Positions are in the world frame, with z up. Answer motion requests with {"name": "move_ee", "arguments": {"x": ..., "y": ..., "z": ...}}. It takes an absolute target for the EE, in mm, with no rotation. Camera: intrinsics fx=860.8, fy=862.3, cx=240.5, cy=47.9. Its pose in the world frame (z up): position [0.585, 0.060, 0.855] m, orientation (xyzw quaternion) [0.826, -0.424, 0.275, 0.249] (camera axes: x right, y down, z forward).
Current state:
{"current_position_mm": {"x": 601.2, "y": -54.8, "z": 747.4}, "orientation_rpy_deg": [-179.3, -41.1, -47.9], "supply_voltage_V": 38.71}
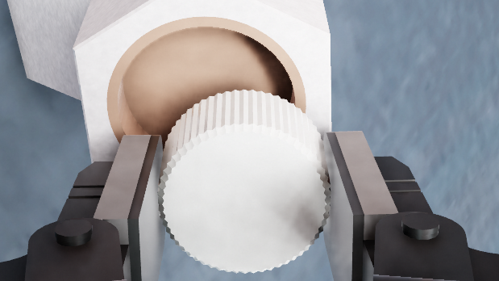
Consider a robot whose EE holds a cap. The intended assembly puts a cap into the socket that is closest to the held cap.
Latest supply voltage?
38.71 V
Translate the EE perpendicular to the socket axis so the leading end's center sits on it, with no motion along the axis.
{"name": "move_ee", "arguments": {"x": 604.8, "y": -42.5, "z": 744.6}}
